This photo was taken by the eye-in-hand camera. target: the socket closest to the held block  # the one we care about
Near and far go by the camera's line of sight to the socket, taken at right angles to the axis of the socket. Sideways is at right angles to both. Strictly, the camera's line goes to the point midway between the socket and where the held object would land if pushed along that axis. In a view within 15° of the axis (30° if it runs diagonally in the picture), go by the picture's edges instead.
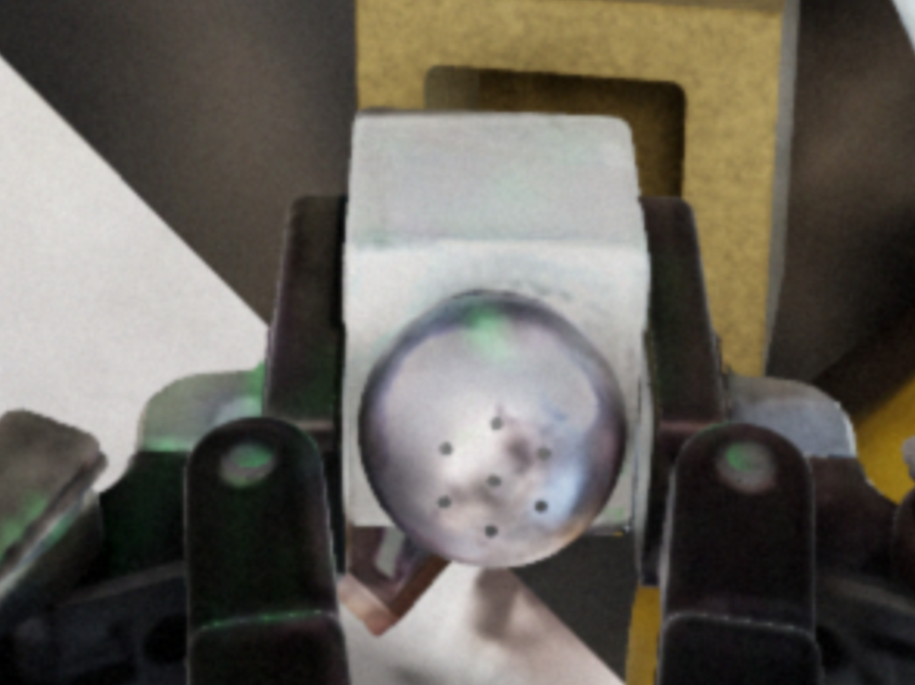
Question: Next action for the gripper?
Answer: Tilt the held block's rear end 8.1° left and 13.4° away from the camera, pivoting on its leading end. Shift the held block 4.5 mm right and 2.9 mm towards the camera. Then push it straight in.
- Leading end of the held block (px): (486, 242)
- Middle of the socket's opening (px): (551, 197)
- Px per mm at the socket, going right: 7.4
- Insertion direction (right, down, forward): [0.24, -0.29, 0.93]
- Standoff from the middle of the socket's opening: 16.0 mm
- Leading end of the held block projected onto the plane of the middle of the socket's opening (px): (513, 198)
